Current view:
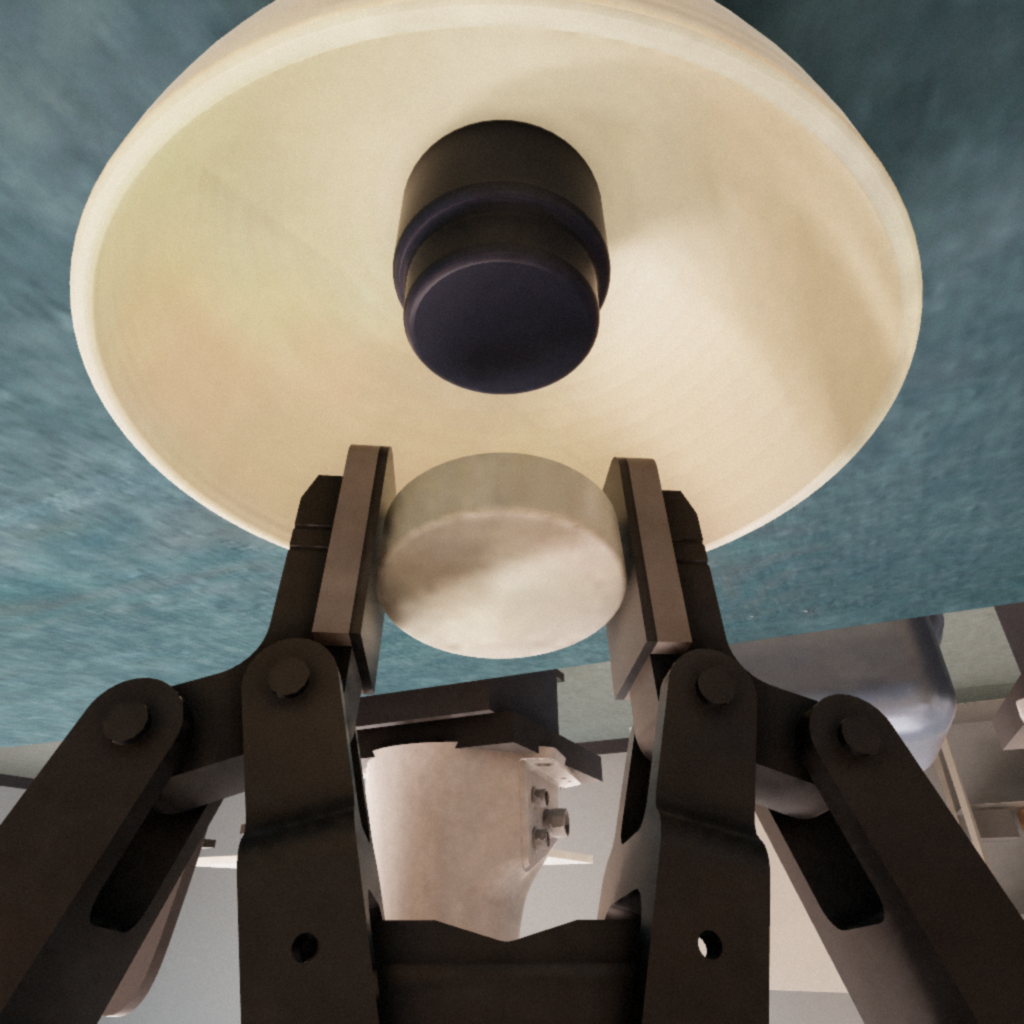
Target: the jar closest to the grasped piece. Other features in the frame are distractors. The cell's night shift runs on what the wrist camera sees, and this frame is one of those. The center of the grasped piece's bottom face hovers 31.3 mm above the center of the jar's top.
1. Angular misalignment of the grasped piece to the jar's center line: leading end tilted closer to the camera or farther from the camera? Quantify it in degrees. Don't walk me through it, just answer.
Farther, 12 degrees

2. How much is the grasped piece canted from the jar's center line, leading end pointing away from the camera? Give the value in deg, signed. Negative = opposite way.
12

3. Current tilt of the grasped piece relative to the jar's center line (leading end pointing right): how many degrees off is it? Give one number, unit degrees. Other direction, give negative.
-1

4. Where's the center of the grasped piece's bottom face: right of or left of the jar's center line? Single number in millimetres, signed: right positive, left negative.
0

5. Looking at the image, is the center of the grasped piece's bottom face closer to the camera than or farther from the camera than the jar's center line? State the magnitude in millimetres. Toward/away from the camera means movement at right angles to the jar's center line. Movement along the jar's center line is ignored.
Farther, 17 mm

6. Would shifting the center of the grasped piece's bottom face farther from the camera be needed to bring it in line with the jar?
No
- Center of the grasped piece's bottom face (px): [501, 536]
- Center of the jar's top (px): [501, 334]
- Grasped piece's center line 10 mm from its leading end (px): [501, 583]
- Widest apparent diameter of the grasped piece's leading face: 234 px
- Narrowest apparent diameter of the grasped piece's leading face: 154 px
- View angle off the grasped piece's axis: 49 degrees
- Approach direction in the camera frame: [-0.01, -0.86, 0.51]
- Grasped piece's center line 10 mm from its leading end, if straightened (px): [501, 590]
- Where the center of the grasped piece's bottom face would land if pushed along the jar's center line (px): [501, 396]
